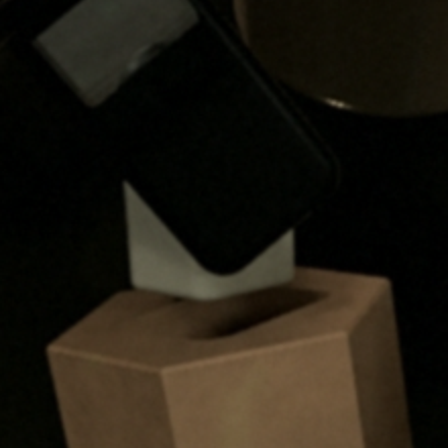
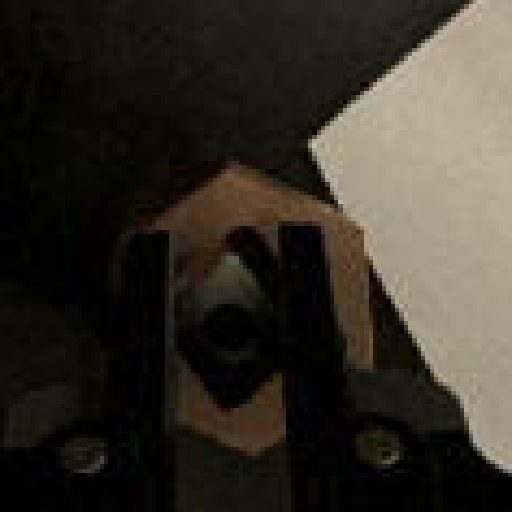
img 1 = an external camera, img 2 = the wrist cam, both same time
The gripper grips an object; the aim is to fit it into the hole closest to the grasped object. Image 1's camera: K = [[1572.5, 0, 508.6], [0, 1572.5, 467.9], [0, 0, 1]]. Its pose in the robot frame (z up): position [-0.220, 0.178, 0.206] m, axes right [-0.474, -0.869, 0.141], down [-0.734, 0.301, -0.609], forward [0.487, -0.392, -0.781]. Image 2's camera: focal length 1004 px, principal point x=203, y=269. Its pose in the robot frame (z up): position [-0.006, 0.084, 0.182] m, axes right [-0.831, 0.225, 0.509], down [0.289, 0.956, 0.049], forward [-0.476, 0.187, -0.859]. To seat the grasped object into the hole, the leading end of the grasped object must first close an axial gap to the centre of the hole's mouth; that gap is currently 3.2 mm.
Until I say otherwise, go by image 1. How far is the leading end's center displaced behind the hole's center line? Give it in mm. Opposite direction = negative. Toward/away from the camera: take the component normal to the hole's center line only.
2
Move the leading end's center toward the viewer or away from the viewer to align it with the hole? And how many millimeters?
toward, 2 mm
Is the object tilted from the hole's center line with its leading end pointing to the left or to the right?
left
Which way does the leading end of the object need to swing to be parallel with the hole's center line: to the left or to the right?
right
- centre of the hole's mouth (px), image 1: x=223, y=310
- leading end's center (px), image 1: x=214, y=285
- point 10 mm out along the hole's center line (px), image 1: x=210, y=238
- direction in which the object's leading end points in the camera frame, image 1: [-0.01, 0.94, 0.35]
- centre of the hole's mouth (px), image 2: x=241, y=315
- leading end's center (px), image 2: x=228, y=322
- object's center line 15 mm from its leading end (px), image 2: x=227, y=332
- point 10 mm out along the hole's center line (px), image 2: x=241, y=329
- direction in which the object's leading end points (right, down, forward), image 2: [0.03, -0.04, 1.00]
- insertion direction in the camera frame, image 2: [0.03, -0.16, 0.99]
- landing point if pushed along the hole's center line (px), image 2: x=228, y=318
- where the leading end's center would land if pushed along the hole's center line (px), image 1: x=218, y=307
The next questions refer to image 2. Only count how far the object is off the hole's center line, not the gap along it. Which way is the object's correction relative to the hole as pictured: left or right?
Right
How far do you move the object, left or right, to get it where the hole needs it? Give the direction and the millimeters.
2 mm right
